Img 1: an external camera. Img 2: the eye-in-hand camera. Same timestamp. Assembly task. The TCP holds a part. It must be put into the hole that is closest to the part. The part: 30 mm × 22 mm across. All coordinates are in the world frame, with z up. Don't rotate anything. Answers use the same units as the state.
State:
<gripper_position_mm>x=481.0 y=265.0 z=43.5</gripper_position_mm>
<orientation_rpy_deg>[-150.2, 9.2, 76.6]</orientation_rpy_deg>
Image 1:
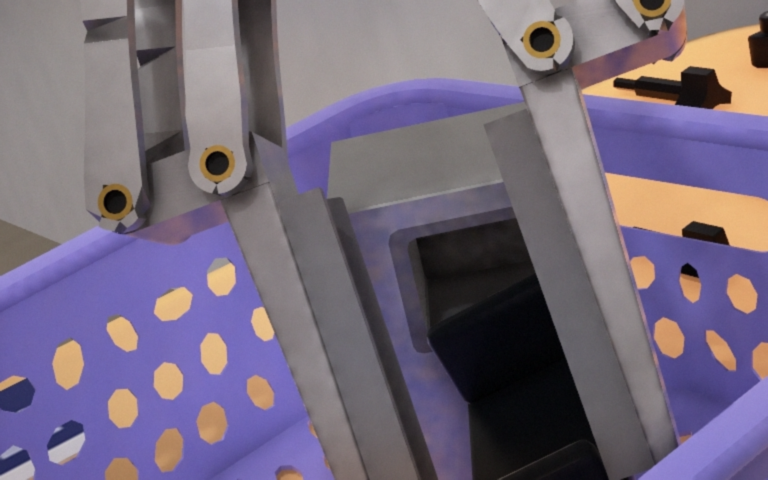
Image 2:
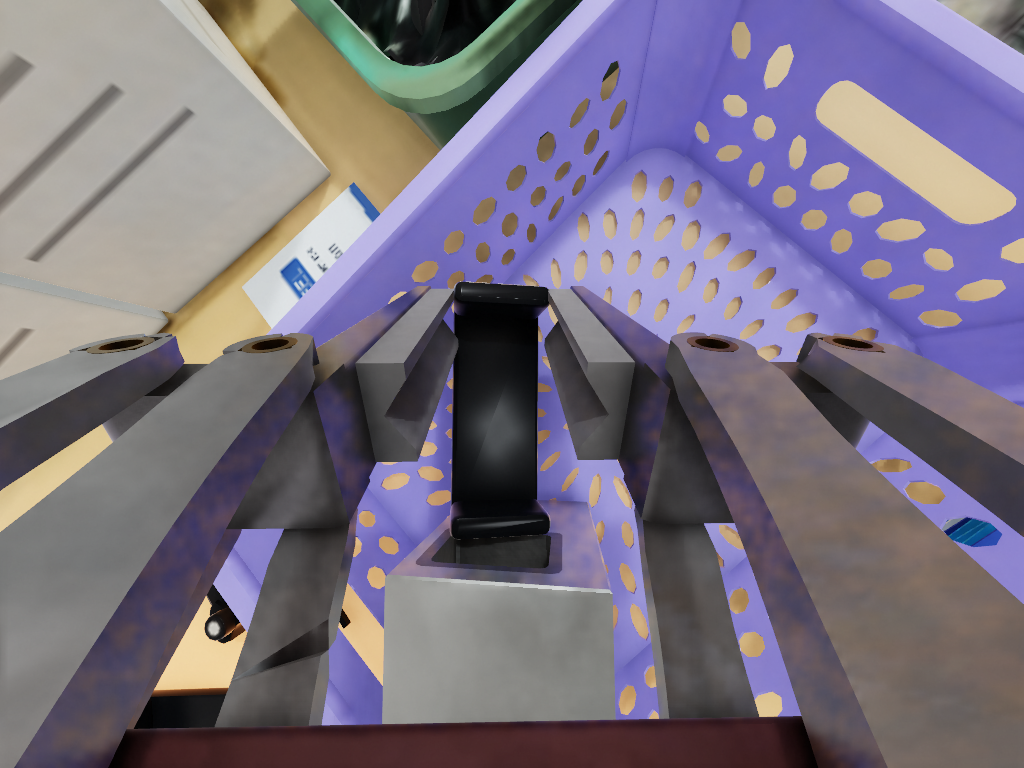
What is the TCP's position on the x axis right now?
481.0 mm
